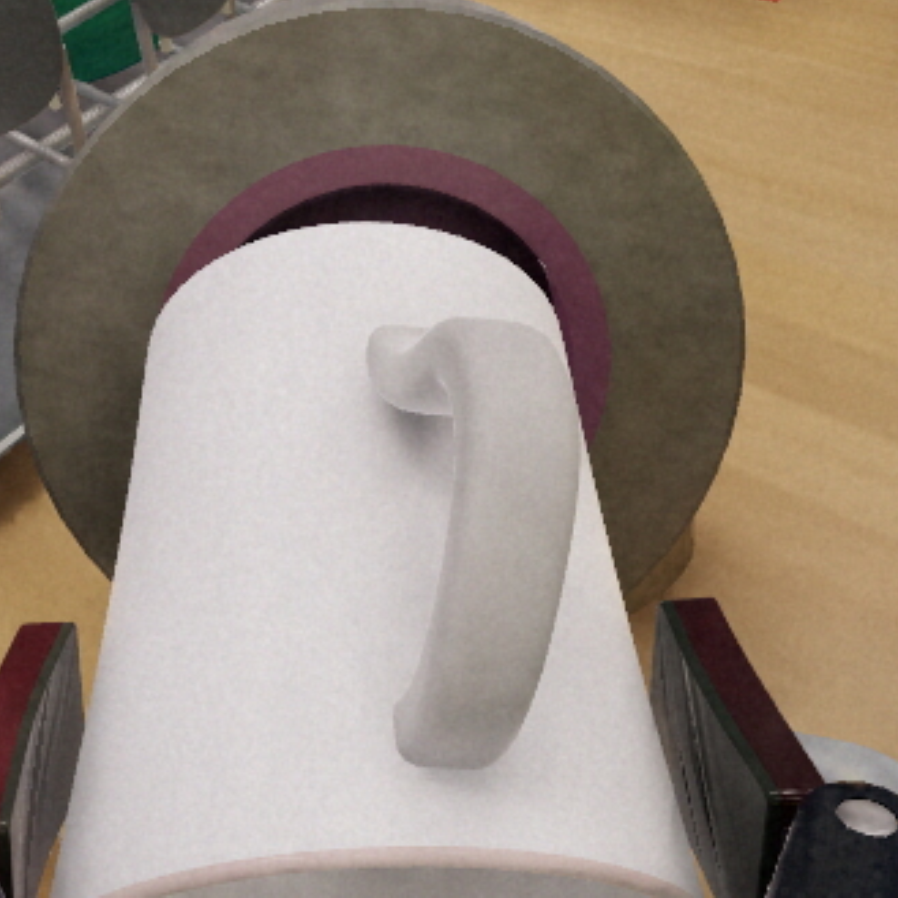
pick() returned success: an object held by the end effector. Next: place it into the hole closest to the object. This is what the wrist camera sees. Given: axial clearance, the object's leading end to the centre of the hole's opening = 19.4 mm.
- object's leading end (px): [355, 361]
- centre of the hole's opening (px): [382, 371]
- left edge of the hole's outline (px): [191, 390]
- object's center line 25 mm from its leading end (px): [361, 502]
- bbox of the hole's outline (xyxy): [191, 185, 572, 543]
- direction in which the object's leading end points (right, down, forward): [-0.04, -0.73, 0.68]
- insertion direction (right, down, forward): [-0.02, -0.26, 0.97]
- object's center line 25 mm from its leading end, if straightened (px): [359, 425]
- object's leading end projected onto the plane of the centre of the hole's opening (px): [352, 321]
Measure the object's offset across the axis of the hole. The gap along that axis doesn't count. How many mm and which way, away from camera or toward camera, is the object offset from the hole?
9.4 mm toward the camera.
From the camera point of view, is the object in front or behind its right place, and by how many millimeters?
In front, 9.4 mm
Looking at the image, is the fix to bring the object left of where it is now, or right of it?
The fix is to bring it right.
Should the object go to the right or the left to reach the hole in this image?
The right
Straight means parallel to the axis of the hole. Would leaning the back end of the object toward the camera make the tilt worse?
No
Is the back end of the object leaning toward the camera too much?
No
